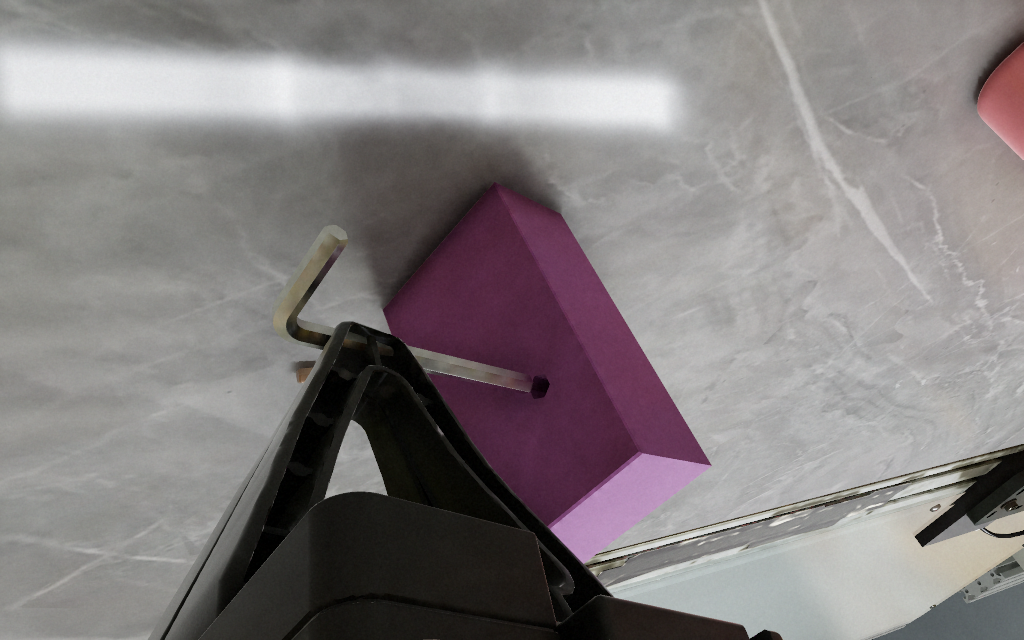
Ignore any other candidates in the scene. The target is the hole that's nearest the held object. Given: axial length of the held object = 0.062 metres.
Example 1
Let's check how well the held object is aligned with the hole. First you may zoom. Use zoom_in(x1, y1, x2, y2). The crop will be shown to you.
zoom_in(410, 270, 600, 460)
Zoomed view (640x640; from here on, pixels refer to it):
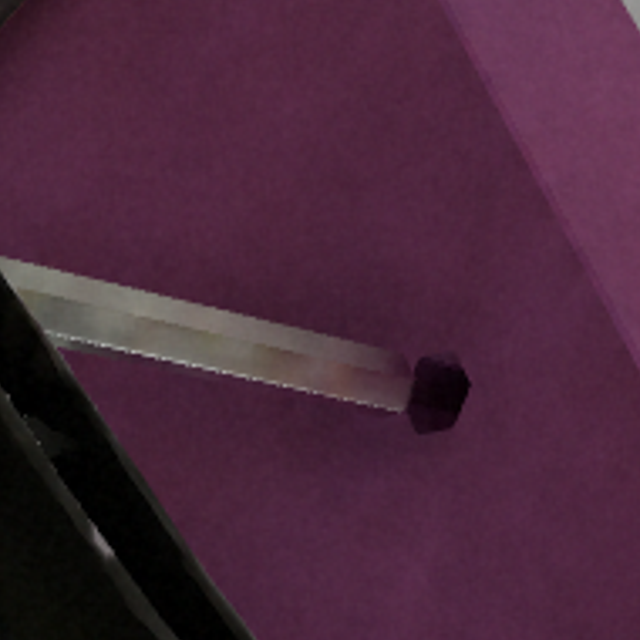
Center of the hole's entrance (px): (435, 392)
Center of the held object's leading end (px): (397, 387)
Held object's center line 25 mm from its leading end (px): (92, 312)
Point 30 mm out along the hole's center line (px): (99, 310)
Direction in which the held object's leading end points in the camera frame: [0.74, 0.23, 0.63]
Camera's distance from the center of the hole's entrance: 18.0 cm
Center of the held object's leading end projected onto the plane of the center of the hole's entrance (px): (432, 395)
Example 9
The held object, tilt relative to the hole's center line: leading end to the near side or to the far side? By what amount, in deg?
Near side, 5.2 deg
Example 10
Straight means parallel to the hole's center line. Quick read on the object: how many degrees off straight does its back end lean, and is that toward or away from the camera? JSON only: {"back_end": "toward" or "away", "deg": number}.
{"back_end": "away", "deg": 5.2}
